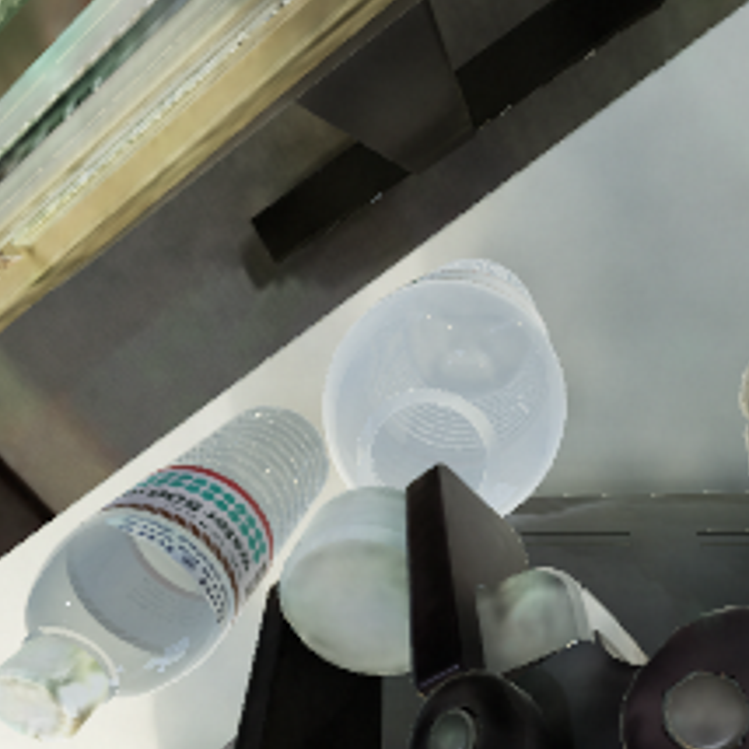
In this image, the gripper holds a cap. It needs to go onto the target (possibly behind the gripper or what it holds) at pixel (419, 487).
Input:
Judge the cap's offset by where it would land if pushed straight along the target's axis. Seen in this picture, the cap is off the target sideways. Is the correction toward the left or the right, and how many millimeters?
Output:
Toward the right, 1.9 mm

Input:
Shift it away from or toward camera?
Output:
Toward
